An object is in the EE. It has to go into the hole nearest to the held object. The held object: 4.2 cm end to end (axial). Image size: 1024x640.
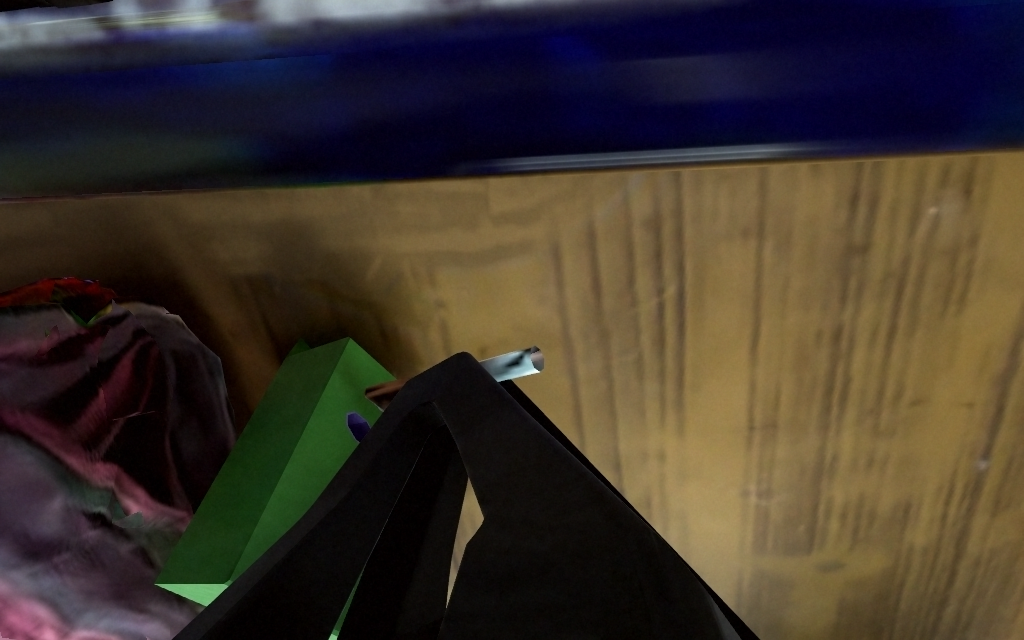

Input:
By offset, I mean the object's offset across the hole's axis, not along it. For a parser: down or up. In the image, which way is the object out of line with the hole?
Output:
up
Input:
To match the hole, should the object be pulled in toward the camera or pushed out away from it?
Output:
Pulled in
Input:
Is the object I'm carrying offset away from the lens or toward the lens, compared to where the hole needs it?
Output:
It's offset away from the lens.
